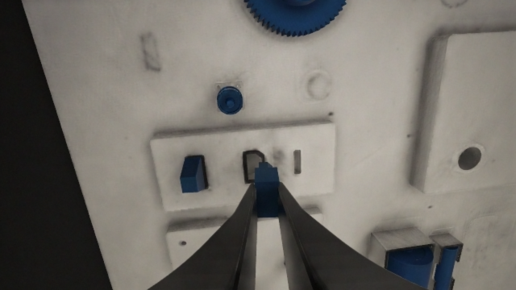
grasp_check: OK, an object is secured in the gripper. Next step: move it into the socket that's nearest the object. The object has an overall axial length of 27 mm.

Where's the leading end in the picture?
x=265, y=174
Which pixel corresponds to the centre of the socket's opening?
x=254, y=166
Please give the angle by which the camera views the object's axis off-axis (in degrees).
28°
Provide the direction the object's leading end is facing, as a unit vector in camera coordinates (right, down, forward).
[0.00, -0.37, 0.93]
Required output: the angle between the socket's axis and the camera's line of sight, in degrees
23°
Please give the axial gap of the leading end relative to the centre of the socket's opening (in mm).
14.3 mm
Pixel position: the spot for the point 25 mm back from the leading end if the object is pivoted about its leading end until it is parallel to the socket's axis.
x=273, y=195
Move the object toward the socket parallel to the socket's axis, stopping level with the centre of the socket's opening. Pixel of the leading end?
x=262, y=165
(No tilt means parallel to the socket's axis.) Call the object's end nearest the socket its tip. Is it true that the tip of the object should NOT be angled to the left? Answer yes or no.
no
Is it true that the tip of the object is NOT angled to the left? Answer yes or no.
yes
